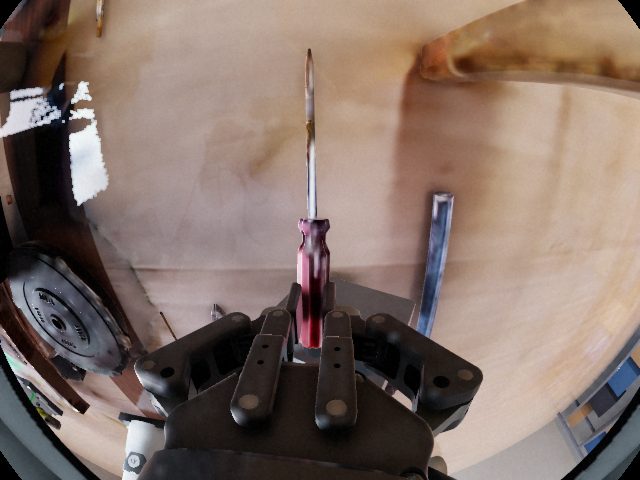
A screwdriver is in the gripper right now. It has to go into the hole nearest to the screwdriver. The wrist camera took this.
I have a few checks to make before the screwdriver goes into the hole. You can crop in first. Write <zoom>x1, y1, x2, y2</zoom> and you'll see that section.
<zoom>210, 230, 400, 420</zoom>
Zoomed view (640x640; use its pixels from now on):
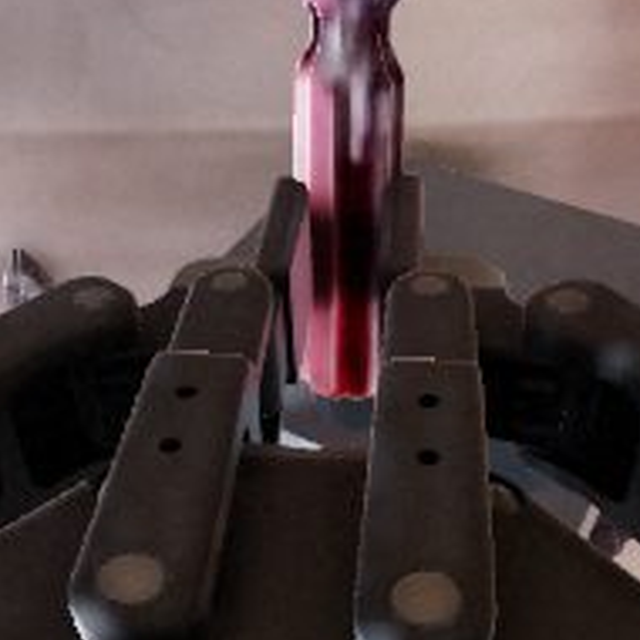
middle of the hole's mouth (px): (364, 389)
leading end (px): (347, 381)
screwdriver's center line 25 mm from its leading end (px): (347, 272)
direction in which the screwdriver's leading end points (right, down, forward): [-0.01, 0.98, 0.18]
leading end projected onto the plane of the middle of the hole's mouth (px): (350, 422)
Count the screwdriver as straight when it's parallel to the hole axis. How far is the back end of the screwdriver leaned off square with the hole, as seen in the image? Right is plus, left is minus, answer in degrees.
3°
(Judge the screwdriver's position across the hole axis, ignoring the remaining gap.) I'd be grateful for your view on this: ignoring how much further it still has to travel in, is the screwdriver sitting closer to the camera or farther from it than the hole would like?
closer
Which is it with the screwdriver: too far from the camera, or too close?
Too close to the camera, 8.8 mm.
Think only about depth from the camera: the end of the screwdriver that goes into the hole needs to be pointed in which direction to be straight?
Away from the camera
